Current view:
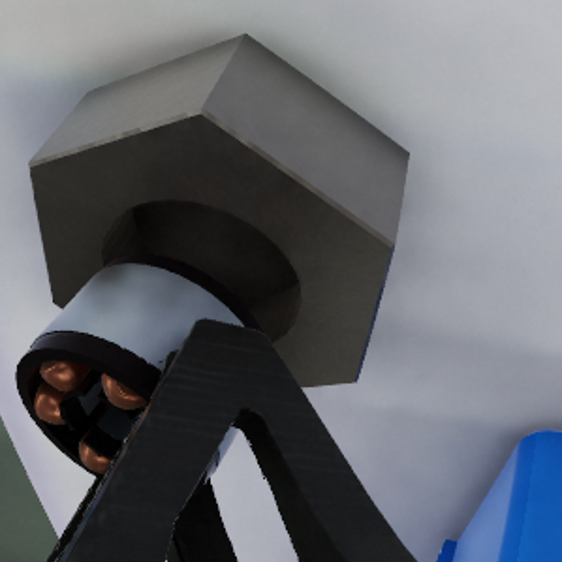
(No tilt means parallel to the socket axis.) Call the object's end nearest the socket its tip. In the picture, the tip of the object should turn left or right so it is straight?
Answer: left
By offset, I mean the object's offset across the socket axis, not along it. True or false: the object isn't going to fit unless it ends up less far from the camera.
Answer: True
